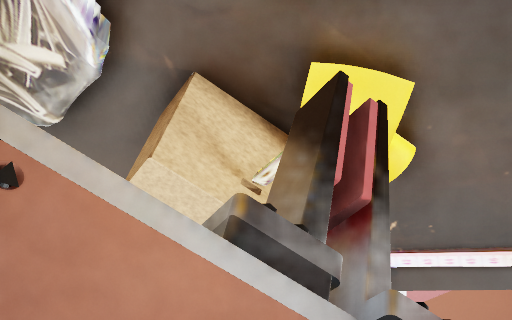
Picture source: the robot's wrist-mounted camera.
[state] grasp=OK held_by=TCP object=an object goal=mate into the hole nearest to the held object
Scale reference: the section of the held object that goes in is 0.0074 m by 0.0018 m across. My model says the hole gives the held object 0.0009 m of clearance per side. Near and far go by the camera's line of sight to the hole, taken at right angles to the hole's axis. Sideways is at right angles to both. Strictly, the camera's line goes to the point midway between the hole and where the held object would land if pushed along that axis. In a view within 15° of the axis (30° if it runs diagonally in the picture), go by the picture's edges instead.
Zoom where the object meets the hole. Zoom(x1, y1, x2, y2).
zoom(200, 130, 300, 230)
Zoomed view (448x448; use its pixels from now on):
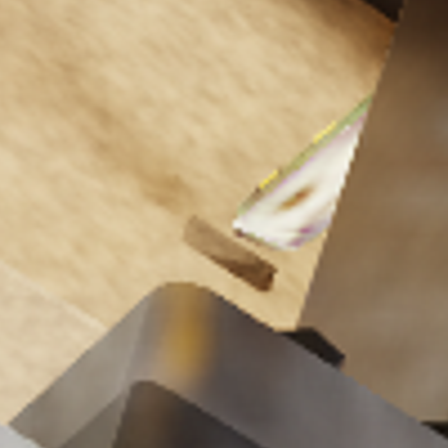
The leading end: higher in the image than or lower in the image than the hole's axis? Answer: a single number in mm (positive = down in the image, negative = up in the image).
0.6
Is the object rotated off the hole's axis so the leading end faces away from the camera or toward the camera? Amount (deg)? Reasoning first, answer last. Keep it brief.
If it were straight, the object would be seen about 48° from end-on
It's seen about 43° from end-on
Its rear end leans 48 - 43 = 5° toward the camera, so its leading end points away from the camera
Answer: away, 5 degrees
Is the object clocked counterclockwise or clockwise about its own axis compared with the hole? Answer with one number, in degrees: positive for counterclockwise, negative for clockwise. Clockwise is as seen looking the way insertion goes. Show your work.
Across its leading end, its midline runs from (224, 227) to (287, 252)
Matched to the hole, that would run from (226, 220) to (286, 258)
So it's rolled about 13° counterclockwise
Answer: 13
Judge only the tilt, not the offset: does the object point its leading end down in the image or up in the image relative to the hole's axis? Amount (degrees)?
up, 2 degrees
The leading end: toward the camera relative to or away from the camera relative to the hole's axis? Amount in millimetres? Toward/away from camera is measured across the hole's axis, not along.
away, 0.2 mm
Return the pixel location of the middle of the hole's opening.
(229, 254)
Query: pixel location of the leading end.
(256, 239)
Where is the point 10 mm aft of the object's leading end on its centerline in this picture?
(322, 185)
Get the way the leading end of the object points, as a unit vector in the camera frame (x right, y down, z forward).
[-0.53, 0.46, 0.71]
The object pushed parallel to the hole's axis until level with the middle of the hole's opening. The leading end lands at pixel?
(235, 258)
